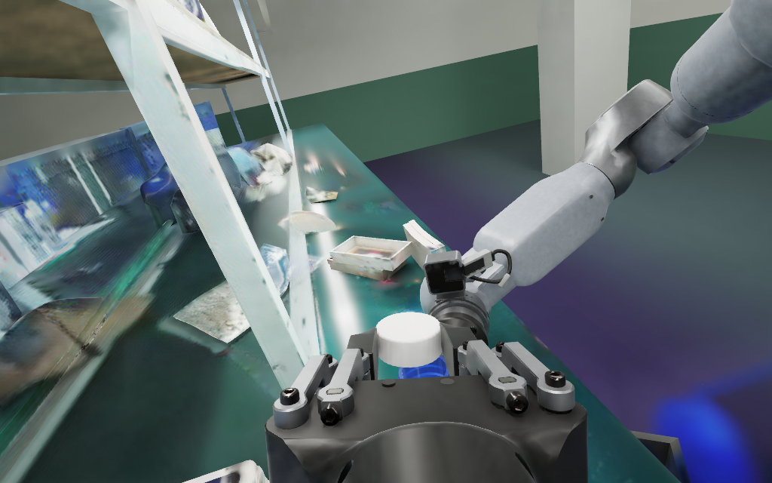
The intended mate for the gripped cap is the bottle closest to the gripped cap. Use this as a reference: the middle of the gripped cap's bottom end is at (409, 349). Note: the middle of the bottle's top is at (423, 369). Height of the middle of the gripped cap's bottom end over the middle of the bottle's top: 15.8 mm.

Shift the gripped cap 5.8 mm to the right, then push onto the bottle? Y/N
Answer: No. Tilt the gripped cap's top 8 deg to the left and 9 deg nearer to the camera, pivoting on its lower end. Then make that move, and guide it straight on.
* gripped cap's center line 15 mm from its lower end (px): (408, 325)
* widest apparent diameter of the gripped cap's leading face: 65 px
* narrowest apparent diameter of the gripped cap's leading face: 33 px
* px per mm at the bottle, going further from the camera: 1.2
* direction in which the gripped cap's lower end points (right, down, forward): [0.07, 0.97, 0.24]
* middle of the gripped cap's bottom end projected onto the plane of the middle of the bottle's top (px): (414, 371)
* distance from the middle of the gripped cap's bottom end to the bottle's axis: 5.9 mm
